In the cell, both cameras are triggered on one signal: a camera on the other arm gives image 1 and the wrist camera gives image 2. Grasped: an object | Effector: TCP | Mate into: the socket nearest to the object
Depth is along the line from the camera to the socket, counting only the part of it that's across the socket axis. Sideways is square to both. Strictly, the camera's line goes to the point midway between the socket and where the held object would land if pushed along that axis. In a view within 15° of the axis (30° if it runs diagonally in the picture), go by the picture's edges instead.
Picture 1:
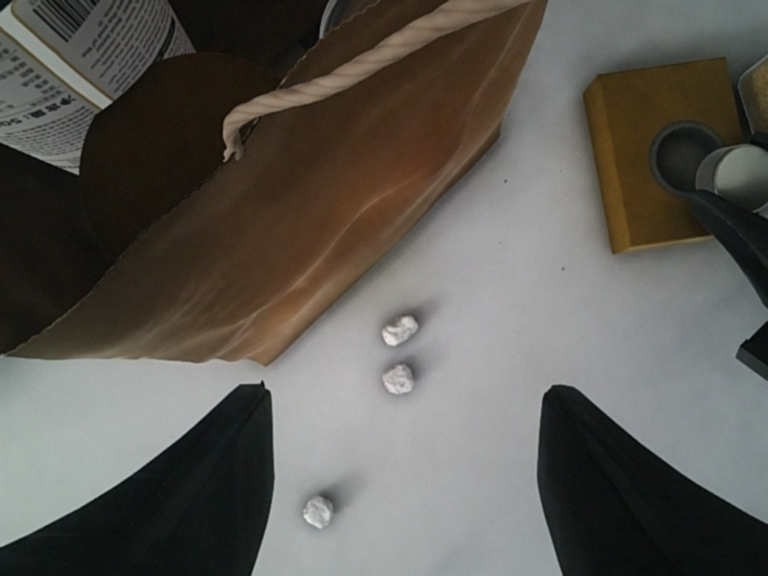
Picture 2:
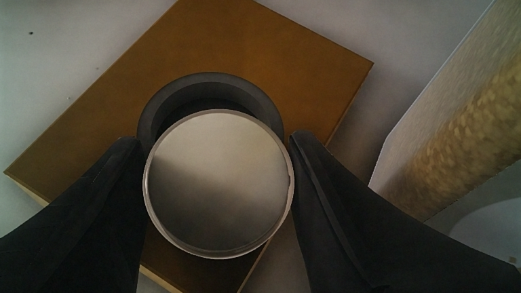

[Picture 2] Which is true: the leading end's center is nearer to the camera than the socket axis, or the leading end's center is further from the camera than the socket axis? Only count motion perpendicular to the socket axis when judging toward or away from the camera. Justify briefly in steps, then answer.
Picture 2: leading end at (221, 189), socket at (211, 131)
Picture 1: leading end at (727, 182), socket at (689, 159)
Let g be the gap along the axis, d the offset away from picture 2's camera, and s the offset to the right in picture 2
s ≈ 2.9 mm
In picture 2 it looks -17.2 mm out along the axis: 0.48 g + 0.87 d - 0.02 s = -17.2
In picture 1 it looks 9.6 mm out along the axis: 0.51 g - 0.15 d + 0.84 s = 9.6
Solving: g = 7.1 mm, d = -23.6 mm
Answer: Nearer

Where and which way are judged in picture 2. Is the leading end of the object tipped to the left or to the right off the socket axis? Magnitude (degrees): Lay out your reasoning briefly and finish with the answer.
Leading end at (221, 189)
10 mm back along its center line: (219, 183)
If it were straight, that would be at (221, 176)
The difference has a component of 1.6 px to the left
At about 3.71 px/mm, that's 1.6 / 3.71 = 0.4 mm
Its back end leans asin(0.4 / 10) = 2° that way, so its leading end points to the right
Answer: Right, 2 degrees

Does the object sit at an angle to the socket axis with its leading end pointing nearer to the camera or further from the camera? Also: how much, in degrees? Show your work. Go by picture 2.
Leading end at (221, 189)
10 mm back along its center line: (219, 183)
If it were straight, that would be at (221, 176)
The difference has a component of 6.8 px nearer to the camera
At about 3.43 px/mm, that's 6.8 / 3.43 = 2.0 mm
Its back end leans asin(2.0 / 10) = 12° that way, so its leading end points further from the camera
Answer: Further, 12 degrees
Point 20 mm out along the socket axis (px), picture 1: (706, 148)
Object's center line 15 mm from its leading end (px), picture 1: (744, 179)
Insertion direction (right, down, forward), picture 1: [-0.01, 0.10, 0.99]
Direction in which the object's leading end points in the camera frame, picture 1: [-0.11, -0.08, 0.99]
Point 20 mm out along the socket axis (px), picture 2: (211, 97)
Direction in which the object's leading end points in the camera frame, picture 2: [-0.06, 0.27, 0.96]
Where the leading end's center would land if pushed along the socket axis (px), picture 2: (220, 197)
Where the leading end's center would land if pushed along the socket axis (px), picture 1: (720, 185)
